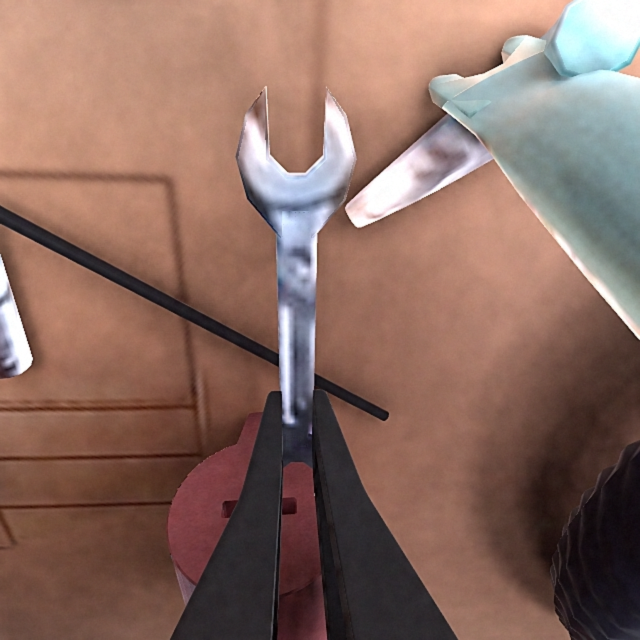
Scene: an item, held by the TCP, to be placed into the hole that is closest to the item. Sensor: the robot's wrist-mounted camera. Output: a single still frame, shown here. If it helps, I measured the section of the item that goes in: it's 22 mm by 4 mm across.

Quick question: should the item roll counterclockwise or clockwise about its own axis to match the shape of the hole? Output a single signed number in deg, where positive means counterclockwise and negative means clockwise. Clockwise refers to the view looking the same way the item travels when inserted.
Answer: +2.4

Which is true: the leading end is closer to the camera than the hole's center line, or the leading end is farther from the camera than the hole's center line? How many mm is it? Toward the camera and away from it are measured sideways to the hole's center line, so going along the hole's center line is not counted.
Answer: Closer, 4 mm

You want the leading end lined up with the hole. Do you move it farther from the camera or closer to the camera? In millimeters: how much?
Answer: Farther, 4 mm

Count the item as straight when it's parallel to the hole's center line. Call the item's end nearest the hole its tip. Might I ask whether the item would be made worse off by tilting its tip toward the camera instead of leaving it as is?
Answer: Yes

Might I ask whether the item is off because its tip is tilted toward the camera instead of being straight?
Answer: Yes
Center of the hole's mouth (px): (259, 507)
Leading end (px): (297, 491)
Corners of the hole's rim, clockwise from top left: (222, 500), (296, 497), (296, 514), (220, 518)
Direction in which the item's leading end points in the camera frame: [-0.02, 0.86, 0.52]
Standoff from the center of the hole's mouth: 11 mm
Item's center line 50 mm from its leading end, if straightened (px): (294, 366)
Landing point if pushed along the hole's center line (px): (297, 514)
